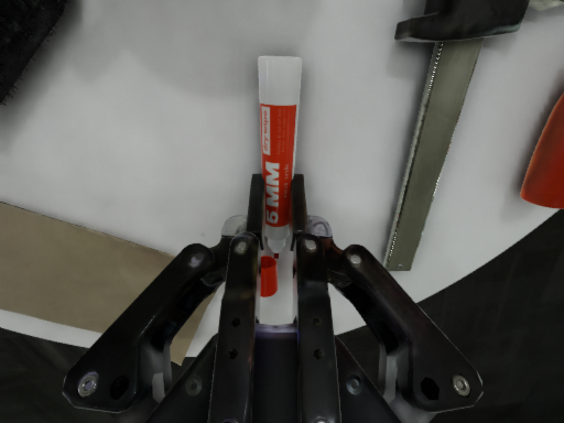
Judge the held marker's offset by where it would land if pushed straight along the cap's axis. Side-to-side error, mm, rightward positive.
7.1 mm
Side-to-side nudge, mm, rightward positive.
-7.1 mm
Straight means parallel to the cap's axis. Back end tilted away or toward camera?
toward
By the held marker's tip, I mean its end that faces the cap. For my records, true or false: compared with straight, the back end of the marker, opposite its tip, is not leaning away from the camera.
True
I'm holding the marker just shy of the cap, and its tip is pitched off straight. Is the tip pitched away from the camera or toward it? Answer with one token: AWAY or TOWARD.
AWAY
